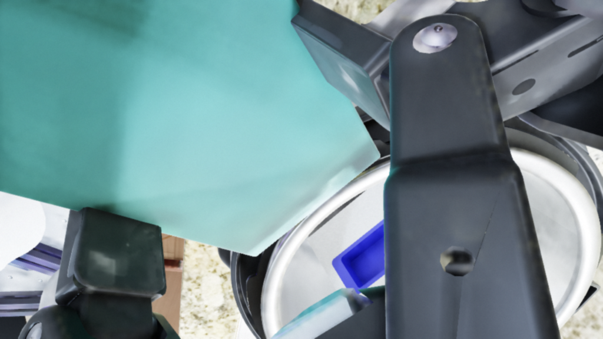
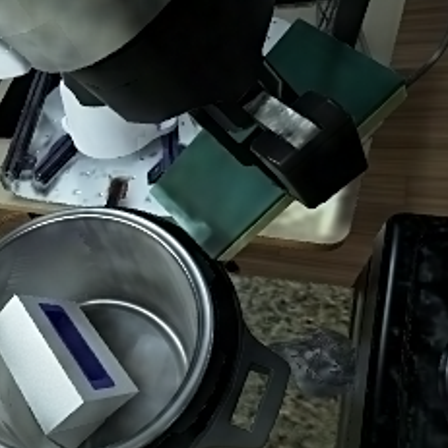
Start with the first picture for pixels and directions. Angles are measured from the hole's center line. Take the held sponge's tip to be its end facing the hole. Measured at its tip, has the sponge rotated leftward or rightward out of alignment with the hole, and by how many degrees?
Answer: Leftward, 3°
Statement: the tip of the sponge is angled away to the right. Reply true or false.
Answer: false
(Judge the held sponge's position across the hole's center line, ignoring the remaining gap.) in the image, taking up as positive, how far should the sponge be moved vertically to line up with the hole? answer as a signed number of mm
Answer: +3 mm
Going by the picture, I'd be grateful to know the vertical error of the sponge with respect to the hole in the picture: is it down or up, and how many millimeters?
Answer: Down, 3 mm
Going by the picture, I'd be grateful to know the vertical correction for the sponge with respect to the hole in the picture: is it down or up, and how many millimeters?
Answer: Up, 3 mm
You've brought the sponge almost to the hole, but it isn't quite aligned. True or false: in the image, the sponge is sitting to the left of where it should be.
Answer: True
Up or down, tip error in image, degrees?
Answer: Up 4°
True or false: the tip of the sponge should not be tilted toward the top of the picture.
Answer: True
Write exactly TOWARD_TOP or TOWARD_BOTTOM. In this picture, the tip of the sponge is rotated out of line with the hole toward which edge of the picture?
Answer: TOWARD_TOP
